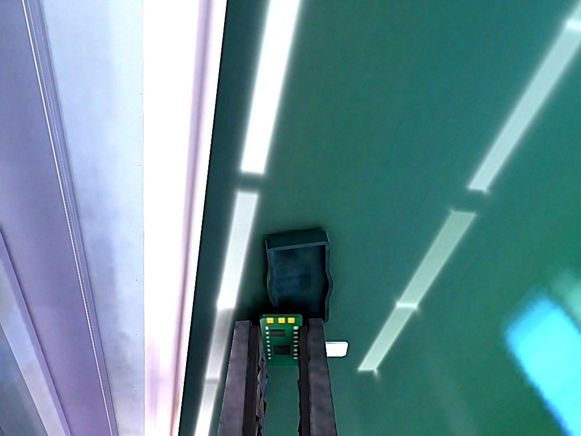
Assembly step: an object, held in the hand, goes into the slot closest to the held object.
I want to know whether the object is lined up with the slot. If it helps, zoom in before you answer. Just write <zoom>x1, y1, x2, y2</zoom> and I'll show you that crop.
<zoom>140, 130, 390, 380</zoom>
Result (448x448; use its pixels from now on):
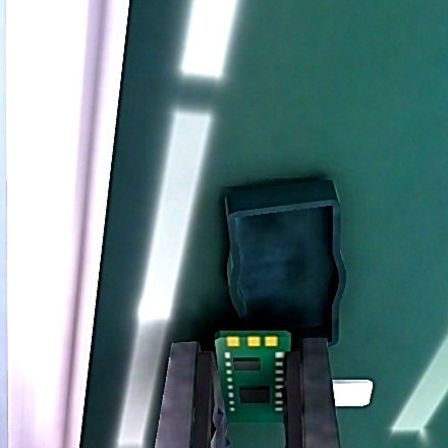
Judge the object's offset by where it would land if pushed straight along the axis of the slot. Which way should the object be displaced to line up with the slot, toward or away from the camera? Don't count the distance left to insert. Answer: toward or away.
toward
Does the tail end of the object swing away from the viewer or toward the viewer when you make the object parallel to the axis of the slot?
Toward
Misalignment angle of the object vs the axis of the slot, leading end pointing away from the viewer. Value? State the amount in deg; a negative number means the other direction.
-5
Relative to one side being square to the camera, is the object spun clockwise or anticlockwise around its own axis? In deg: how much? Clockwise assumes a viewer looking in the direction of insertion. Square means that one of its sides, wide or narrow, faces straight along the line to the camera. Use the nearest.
1° anticlockwise
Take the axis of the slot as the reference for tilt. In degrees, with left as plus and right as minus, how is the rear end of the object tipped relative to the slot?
+8°
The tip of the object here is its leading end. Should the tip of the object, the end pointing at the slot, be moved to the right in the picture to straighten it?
No
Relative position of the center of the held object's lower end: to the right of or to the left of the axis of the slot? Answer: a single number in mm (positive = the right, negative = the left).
-7.3
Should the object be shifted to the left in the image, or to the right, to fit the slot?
It should be shifted to the right.
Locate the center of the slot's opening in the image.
(288, 285)
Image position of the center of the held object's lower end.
(254, 376)
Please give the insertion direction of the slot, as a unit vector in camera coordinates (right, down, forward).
[-0.14, -0.65, 0.75]
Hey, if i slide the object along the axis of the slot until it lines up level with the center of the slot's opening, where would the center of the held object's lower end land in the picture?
(252, 363)
